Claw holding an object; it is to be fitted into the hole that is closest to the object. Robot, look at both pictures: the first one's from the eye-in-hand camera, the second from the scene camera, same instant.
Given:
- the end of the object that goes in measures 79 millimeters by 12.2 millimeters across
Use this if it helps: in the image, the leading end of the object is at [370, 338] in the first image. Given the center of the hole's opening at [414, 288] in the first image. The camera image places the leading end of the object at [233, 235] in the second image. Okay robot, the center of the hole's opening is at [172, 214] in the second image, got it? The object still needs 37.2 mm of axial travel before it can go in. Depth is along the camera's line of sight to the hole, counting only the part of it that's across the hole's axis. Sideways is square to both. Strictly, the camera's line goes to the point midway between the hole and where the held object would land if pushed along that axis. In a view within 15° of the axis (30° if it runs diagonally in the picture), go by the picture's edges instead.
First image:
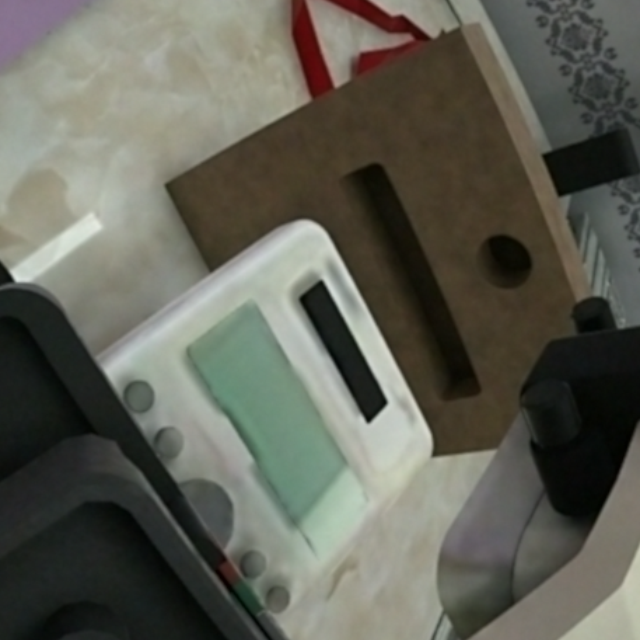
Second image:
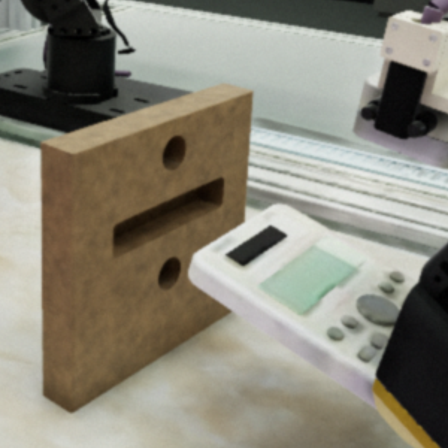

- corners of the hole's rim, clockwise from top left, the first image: [335, 178], [380, 159], [484, 394], [440, 402]
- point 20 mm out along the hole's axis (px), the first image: [389, 315]
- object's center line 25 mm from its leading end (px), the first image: [314, 391]
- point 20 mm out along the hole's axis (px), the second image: [204, 227]
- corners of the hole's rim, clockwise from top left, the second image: [113, 225], [224, 175], [222, 206], [112, 259]
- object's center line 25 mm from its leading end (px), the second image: [278, 263]
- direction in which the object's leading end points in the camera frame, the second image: [-0.75, -0.43, 0.51]
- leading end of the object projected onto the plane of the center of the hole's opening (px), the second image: [171, 211]
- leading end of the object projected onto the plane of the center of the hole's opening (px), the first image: [418, 285]

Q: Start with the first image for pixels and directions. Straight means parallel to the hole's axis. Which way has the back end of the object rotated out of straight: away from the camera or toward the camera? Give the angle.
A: Away from the camera, 14°

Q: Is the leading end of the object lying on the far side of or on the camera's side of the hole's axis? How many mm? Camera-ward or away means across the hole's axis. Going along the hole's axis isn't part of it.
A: 2.1 mm to the camera's side

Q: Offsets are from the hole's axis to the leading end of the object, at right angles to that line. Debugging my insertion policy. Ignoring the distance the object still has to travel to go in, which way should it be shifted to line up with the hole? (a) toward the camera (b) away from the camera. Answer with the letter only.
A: b

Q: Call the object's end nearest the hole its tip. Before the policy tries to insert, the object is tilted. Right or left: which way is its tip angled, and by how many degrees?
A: Right, 3 degrees

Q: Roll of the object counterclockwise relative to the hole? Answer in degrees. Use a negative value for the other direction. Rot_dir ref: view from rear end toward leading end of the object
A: 0

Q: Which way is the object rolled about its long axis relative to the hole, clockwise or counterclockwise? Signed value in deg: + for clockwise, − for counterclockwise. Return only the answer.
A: 0

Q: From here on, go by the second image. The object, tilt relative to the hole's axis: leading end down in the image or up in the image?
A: up

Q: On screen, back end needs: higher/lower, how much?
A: Higher, 10°
